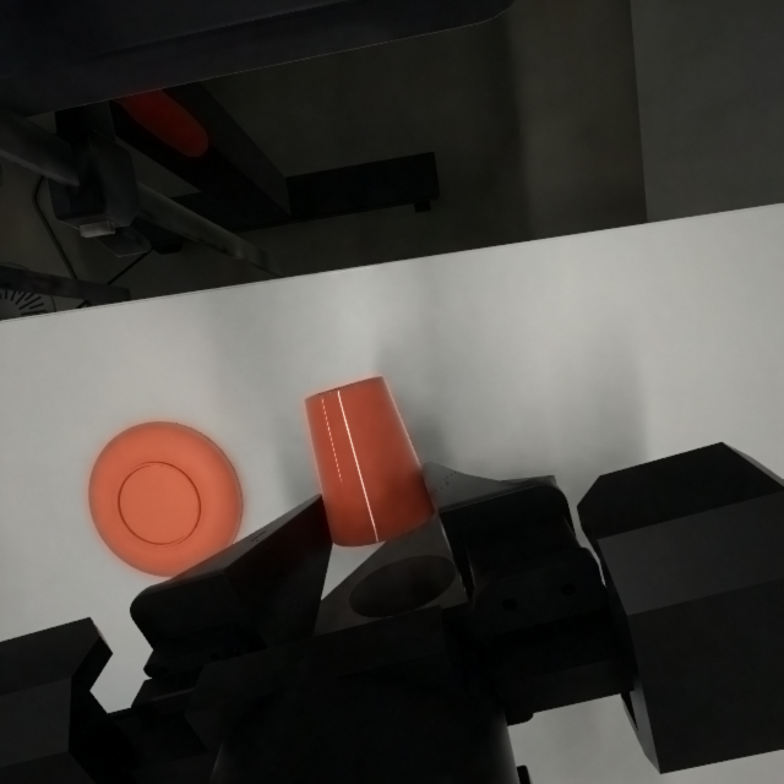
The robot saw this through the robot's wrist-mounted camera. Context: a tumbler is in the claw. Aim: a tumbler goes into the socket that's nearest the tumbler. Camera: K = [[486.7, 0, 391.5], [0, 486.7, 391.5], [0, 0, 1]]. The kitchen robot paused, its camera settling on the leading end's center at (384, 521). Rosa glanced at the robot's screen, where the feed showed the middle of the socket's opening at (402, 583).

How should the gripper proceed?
Move the tumbler 2 mm to the near side. Then slide it straight in.
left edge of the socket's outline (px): (348, 602)
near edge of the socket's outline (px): (410, 610)
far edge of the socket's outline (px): (395, 561)
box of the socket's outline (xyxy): [349, 555, 455, 617]
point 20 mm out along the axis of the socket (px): (386, 533)
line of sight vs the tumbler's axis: 73°
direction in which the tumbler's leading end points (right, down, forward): [0.28, 0.96, 0.06]
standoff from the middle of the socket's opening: 24 mm
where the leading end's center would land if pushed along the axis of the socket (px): (402, 580)
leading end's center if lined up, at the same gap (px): (383, 524)
